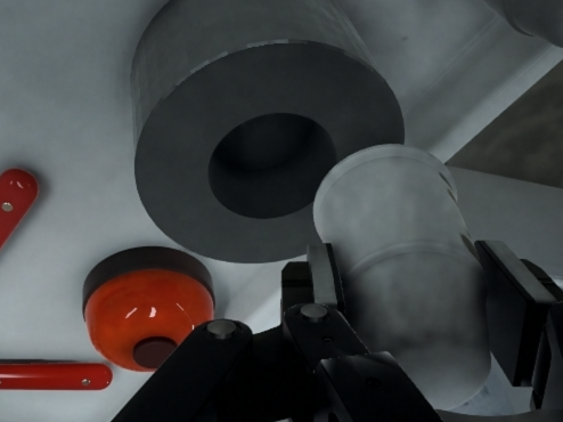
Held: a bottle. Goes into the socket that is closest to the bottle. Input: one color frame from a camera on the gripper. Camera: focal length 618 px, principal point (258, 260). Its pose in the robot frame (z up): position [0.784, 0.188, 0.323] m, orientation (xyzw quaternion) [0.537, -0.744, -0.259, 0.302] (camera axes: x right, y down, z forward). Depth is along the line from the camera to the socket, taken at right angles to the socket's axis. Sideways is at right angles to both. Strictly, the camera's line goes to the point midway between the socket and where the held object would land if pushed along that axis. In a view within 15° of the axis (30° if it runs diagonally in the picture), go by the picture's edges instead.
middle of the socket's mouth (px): (273, 169)
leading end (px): (383, 205)
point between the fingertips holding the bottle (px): (398, 275)
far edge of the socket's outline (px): (292, 213)
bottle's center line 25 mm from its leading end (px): (397, 256)
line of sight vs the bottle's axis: 35°
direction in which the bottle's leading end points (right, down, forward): [0.01, -0.62, 0.78]
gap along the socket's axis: 3.88 cm
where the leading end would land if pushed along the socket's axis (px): (349, 133)
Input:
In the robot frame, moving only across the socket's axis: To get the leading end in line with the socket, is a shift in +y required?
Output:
yes
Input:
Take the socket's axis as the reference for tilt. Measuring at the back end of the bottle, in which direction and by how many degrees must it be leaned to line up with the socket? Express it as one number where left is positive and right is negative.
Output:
-7°
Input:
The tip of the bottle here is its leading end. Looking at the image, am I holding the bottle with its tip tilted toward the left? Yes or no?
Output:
No
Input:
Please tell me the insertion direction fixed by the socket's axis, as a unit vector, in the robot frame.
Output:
[0.00, 0.00, -1.00]
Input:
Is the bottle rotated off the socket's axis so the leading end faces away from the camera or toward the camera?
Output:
away
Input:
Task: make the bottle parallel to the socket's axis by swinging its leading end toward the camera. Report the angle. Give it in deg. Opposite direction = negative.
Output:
11
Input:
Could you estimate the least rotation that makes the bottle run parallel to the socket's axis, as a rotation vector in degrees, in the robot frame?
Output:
[8, -10, 0]
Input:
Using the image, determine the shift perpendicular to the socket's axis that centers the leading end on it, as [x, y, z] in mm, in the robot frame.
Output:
[-5.2, 29.1, 0.0]
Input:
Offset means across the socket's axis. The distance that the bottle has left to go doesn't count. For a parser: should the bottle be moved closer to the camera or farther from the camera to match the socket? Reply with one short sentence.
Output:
It should be moved farther from the camera.
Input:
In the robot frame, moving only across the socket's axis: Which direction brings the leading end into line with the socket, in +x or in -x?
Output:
-x
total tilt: 13°
